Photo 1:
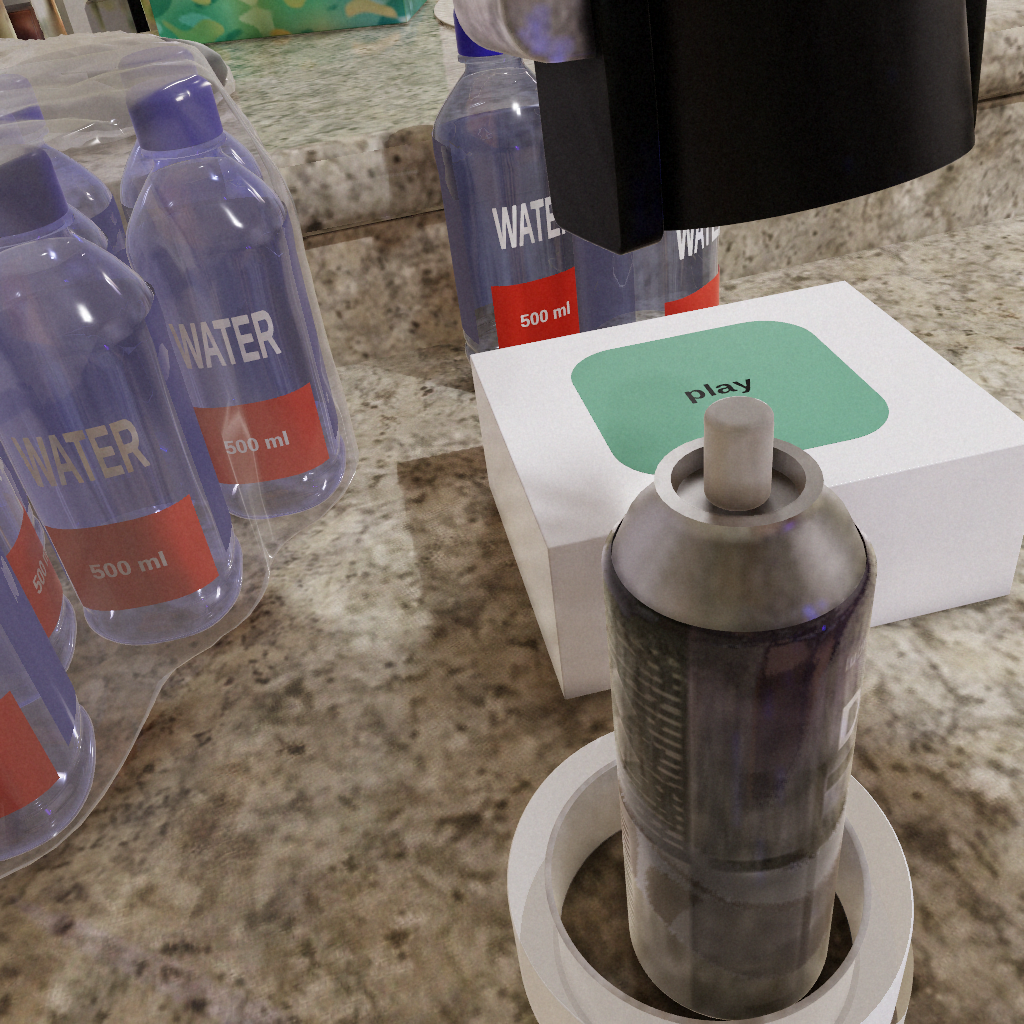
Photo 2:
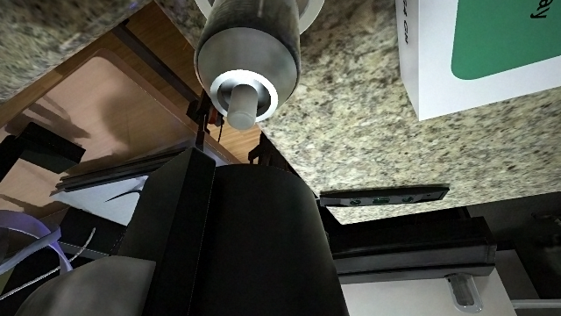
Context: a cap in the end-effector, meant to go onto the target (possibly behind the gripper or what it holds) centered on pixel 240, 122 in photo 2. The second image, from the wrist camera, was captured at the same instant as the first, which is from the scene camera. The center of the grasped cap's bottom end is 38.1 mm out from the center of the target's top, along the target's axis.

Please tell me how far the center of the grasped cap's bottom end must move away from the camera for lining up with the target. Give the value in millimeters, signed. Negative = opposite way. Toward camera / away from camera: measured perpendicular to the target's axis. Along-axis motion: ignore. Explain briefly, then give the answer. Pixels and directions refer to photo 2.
Photo 2: leading end at [242, 216], target at [240, 122]
Photo 1: leading end at [790, 180], target at [739, 410]
Let g be the gap along the axis, d the offset away from photo 2's camera, and s the offset to the right in photo 2
s ≈ 5.3 mm
In photo 2 it looks 31.7 mm out along the axis: 0.73 g + 0.68 d - 0.02 s = 31.7
In photo 1 it looks 6.8 mm across the axis (right is positive): 0.98 d + 0.22 s = 6.8
Solving: g = 38.2 mm, d = 5.7 mm
=> -5.7

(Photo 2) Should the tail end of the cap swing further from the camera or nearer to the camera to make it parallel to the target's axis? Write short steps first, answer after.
If it were straight, the cap would be seen about 68° from end-on
It's seen about 56° from end-on
Its tail end leans 68 - 56 = 12° nearer to the camera, so its leading end points further from the camera
=> Further

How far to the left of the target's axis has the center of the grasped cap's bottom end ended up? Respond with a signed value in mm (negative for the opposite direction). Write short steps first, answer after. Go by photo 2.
Leading end at [242, 216], target at [240, 122]
Gap along the axis ≈ 38.1 mm
Pushed straight on, it lands at [252, 133]
Its miss has a component of 12.8 px to the right
Scale that way ≈ 2.39 px/mm
Offset = 12.8 / 2.39 = 5.4 mm
=> -5.4

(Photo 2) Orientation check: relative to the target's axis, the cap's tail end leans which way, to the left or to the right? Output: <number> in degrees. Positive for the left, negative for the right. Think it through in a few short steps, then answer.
Leading end at [242, 216]
20 mm back along its center line: [244, 275]
If it were straight, that would be at [234, 280]
The difference has a component of 8.3 px to the right
At about 3.44 px/mm, that's 8.3 / 3.44 = 2.4 mm
Its tail end leans asin(2.4 / 20) = 7° that way, so its leading end points to the left
=> -7
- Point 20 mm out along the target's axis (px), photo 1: [741, 303]
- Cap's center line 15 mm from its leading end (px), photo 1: [775, 77]
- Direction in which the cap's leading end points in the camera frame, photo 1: [0.26, 0.88, 0.40]
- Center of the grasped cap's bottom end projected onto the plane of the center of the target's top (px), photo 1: [779, 398]

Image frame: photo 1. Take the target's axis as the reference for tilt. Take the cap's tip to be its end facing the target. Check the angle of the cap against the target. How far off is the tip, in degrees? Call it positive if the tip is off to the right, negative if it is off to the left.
+11°

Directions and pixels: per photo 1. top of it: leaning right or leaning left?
left

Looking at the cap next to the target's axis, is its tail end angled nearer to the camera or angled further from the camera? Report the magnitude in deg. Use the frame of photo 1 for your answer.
9 deg further

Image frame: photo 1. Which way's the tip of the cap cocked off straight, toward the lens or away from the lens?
Toward
